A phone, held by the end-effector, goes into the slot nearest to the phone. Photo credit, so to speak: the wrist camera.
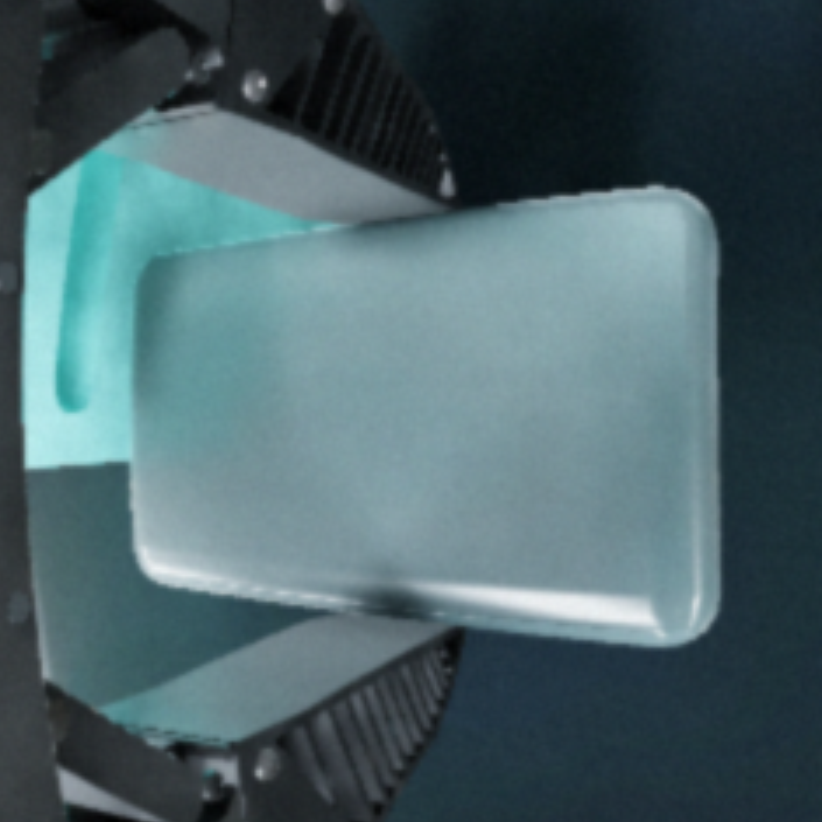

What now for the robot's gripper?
Swing the phone's rear end 11.5 deg toward the bottom of the picture, pivoting on its leading end. Move the phone 29 mm toward the top of the picture and 18 mm toward the viewer. Then guide it straight in.
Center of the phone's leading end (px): (138, 418)
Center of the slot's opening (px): (90, 246)
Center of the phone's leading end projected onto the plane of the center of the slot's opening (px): (119, 411)
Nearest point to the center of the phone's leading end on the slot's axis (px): (109, 250)
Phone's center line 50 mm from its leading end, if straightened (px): (294, 477)
